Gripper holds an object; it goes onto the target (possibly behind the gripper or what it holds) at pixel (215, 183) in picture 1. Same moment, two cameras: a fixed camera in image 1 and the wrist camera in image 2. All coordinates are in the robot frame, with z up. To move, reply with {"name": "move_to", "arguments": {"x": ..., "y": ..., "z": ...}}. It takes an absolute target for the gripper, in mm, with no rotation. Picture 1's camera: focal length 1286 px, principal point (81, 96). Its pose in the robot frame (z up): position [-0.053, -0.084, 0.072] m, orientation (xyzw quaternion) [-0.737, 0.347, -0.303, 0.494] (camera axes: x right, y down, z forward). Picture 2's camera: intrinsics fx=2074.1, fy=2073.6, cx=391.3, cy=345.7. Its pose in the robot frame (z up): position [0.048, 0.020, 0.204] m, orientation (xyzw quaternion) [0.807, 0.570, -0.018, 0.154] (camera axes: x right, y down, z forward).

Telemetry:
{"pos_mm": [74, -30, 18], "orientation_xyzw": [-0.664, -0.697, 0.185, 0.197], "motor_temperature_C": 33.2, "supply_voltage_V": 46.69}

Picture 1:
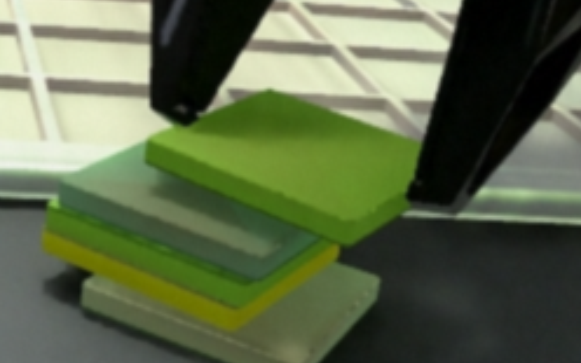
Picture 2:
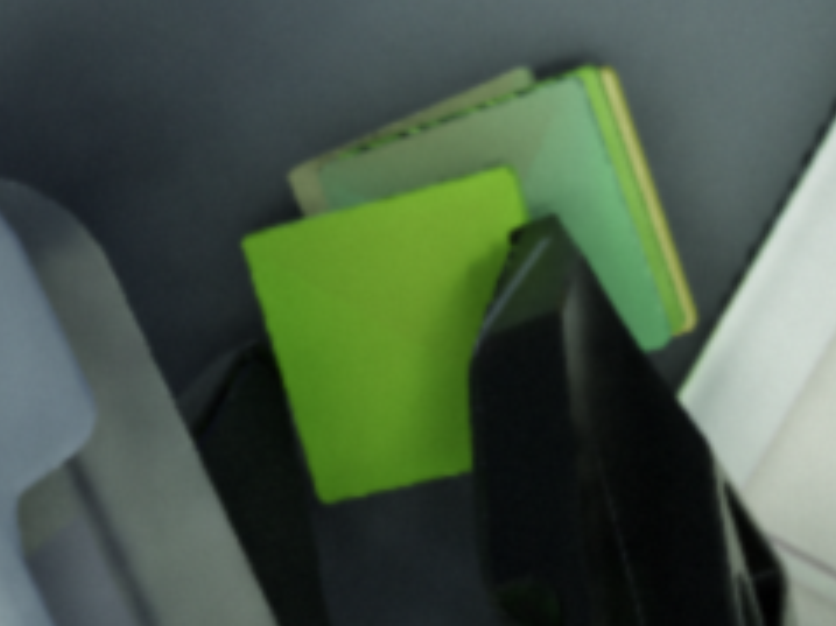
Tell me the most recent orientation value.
[-0.664, -0.697, 0.185, 0.197]
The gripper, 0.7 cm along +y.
{"name": "move_to", "arguments": {"x": 74, "y": -23, "z": 18}}
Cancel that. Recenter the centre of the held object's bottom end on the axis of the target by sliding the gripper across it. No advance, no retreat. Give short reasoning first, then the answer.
Now at [74, -30, 18]
Move by [-4, 8, 0]
x: 74 - 4 = 70
y: -30 + 8 = -22
z: 18 + 0 = 18
Final answer: {"name": "move_to", "arguments": {"x": 70, "y": -22, "z": 18}}
